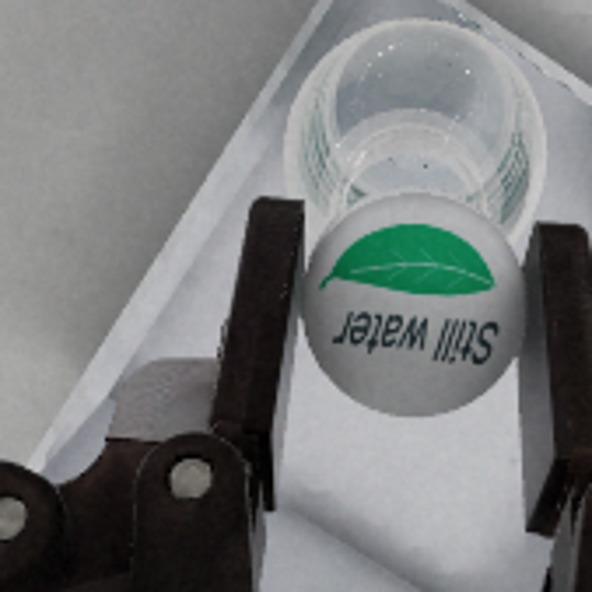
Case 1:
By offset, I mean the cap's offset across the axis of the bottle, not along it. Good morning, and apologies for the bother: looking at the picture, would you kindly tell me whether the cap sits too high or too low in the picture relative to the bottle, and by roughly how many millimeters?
Too low, by 9.6 mm
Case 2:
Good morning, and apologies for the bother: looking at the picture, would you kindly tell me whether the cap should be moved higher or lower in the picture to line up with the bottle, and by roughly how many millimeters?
Higher, by 9.6 mm
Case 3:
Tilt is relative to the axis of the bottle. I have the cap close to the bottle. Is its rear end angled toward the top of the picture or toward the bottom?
Top
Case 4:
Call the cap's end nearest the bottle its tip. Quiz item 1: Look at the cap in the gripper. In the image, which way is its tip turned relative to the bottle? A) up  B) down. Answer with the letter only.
B
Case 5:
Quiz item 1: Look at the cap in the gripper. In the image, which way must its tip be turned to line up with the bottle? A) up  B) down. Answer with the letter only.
A
